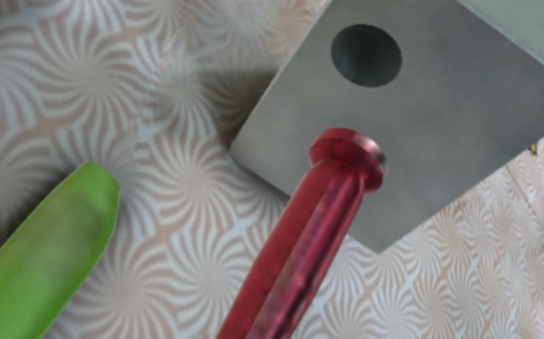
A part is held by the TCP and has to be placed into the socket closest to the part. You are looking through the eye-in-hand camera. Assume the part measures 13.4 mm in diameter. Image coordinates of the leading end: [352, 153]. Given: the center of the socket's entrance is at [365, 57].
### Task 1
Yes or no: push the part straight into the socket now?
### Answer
No. Swing the part's back end 3° to the right and 5° toward the viewer, pivoting on its leading end. Move the part 5 mm to the left. Then guide it straight in.
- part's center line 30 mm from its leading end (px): [276, 292]
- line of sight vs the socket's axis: 37°
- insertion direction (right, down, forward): [0.37, -0.71, 0.60]
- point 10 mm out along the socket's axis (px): [350, 86]
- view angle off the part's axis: 50°
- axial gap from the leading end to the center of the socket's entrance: 25 mm
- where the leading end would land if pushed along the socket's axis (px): [390, 68]
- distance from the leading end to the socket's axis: 5 mm
